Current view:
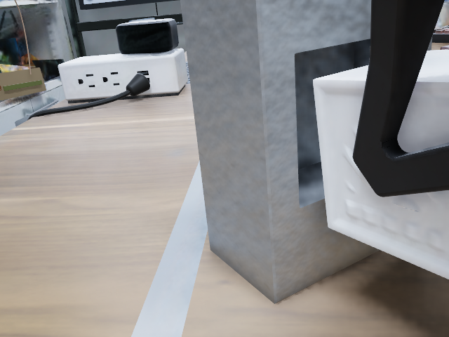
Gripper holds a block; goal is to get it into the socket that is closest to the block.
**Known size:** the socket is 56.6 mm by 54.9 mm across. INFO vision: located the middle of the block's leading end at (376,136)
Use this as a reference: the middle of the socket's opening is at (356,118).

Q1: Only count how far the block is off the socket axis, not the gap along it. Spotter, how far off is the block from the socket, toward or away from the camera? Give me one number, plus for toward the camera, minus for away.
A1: -1.8 mm
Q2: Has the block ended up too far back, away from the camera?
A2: Yes
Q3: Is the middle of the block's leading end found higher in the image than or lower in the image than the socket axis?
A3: Lower
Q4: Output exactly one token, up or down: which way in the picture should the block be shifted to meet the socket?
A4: up
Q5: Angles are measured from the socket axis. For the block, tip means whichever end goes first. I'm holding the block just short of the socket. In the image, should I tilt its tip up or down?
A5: Up
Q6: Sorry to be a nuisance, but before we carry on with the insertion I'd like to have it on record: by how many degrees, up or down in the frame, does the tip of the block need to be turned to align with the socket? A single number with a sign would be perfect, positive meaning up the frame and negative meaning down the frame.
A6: +5°
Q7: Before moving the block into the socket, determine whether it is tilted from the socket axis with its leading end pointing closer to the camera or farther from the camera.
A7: Farther
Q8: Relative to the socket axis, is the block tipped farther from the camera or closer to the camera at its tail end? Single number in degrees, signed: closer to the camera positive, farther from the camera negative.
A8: 4
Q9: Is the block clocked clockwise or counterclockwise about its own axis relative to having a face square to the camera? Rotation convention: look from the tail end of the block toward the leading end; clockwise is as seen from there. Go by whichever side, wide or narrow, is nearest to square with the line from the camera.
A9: Counterclockwise
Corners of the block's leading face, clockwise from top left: (310,79), (424,50), (427,182), (326,227)
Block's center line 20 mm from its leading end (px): (425,144)
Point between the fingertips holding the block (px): (431,150)
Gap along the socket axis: 9.5 mm
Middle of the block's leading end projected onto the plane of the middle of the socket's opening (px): (355,131)
